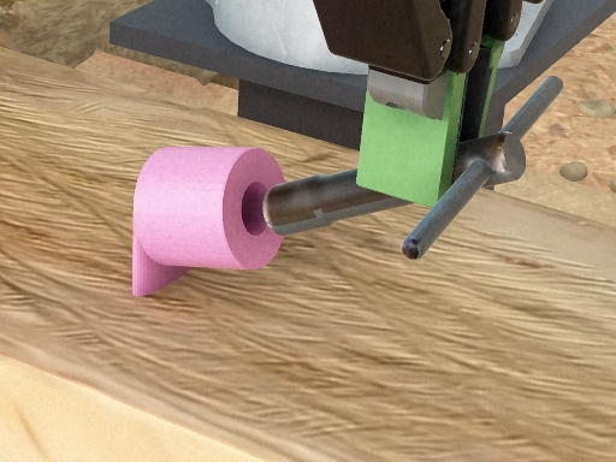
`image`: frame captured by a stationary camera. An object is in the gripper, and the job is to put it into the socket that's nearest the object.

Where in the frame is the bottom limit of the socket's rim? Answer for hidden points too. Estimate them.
x=255, y=235
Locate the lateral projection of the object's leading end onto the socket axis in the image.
x=280, y=209
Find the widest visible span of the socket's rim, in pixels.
54
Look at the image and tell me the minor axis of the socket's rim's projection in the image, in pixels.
30
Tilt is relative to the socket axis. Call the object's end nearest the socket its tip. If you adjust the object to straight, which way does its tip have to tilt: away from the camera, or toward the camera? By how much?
Toward the camera, 6 degrees
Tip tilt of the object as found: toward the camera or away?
As found, the tip is tilted 6° away from the camera.
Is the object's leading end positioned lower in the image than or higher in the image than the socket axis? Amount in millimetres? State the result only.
0.6 mm lower
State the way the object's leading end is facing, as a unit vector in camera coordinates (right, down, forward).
[-0.79, 0.18, 0.59]
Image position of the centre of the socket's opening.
x=256, y=208
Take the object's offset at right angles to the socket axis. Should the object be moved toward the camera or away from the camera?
away from the camera
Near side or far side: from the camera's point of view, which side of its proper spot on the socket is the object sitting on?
Near side
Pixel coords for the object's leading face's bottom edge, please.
x=281, y=236
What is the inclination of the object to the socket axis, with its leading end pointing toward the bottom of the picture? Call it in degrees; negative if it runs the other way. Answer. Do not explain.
12
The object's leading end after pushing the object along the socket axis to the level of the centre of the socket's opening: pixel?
x=253, y=210
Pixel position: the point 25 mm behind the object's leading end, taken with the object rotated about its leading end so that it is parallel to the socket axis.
x=354, y=213
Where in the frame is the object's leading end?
x=277, y=211
